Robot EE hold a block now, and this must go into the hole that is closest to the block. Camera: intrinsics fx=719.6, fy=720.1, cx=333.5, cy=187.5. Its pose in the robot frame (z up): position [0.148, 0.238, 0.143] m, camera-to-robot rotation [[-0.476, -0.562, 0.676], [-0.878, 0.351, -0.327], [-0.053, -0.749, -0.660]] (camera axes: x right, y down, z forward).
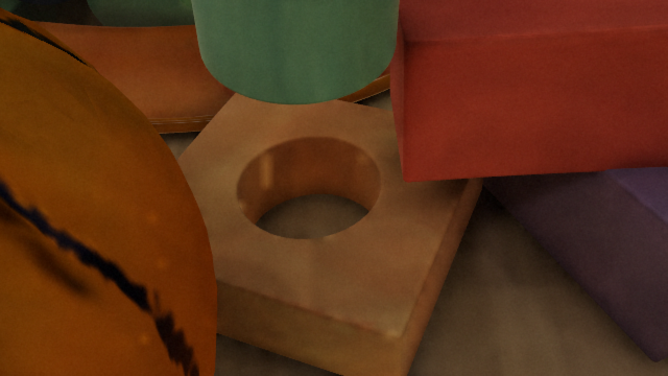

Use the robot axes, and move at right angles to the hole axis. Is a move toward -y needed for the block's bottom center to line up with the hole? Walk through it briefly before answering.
Move to the right ≈ -0.5 mm, along [-0.40, -0.92, 0.00]
Move further from the camera ≈ 18.9 mm, along [0.92, -0.40, 0.00]
y: -0.5 × -0.92 + 18.9 × -0.4 = -7.1 mm
Final answer: yes
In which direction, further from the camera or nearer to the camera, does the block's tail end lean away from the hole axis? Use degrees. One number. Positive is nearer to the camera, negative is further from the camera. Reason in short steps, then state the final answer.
If it were straight, the block would be seen about 60° from end-on
It's seen about 53° from end-on
Its tail end leans 60 - 53 = 7° nearer to the camera, so its bottom points further from the camera
Final answer: 7
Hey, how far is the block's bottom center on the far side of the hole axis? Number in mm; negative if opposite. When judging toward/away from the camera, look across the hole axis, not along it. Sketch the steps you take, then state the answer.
Bottom at (298, 43), hole at (310, 184)
Gap along the axis ≈ 52.0 mm
Pushed straight in, it lands at (317, 235)
Its miss has a component of 51.8 px nearer to the camera
Scale that way ≈ 2.74 px/mm
Offset = 51.8 / 2.74 = 18.9 mm
Final answer: -18.9
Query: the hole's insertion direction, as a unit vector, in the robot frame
[0.00, 0.00, -1.00]
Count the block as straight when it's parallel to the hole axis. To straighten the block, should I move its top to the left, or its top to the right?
Top to the left
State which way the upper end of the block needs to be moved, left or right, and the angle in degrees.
Left, 2 degrees
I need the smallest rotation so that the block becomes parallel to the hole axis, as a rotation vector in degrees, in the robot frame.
[1, 7, 0]
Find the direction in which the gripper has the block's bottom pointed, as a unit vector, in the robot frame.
[0.12, -0.02, -0.99]
